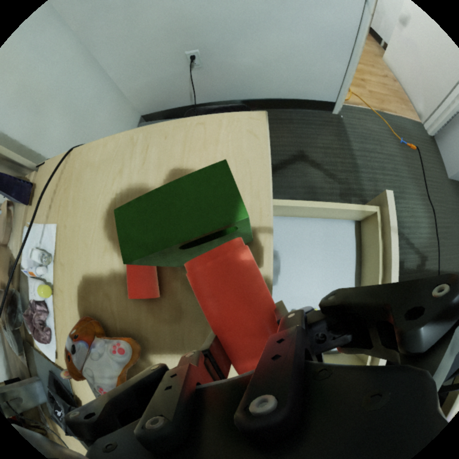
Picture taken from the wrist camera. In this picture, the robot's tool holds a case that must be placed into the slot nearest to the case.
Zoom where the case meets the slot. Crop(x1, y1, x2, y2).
crop(90, 170, 310, 390)
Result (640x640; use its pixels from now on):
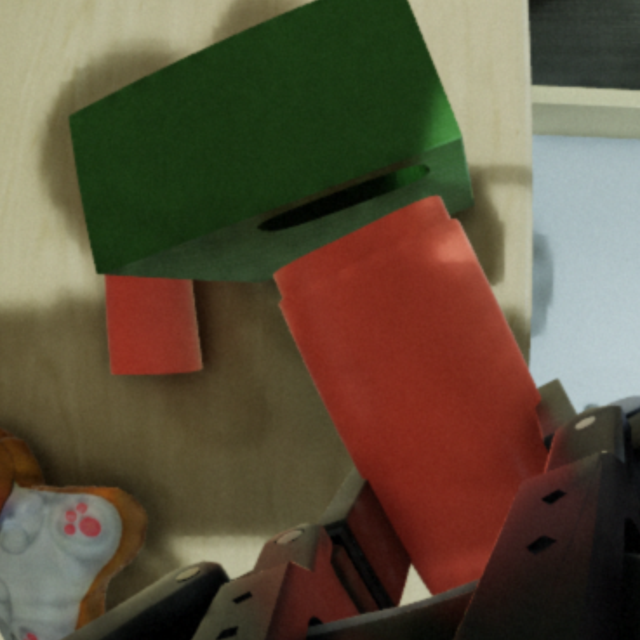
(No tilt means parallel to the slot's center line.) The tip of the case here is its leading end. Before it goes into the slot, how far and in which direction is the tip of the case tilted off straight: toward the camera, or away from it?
2° away from the camera
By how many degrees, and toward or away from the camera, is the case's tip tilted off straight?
2 degrees, away from the camera.
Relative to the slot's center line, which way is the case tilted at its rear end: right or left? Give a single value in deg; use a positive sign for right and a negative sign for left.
6
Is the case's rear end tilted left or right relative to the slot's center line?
right
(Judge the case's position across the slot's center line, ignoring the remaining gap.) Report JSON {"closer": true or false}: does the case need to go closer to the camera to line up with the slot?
{"closer": false}
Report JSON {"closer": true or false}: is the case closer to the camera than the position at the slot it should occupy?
{"closer": true}
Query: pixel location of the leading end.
[357, 238]
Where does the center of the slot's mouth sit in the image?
[343, 200]
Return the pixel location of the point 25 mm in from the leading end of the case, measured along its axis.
[405, 342]
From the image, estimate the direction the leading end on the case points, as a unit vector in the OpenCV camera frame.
[-0.42, -0.87, 0.24]
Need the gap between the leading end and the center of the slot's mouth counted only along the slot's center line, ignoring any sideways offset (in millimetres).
11.3
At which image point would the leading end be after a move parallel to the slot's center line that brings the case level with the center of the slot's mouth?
[341, 189]
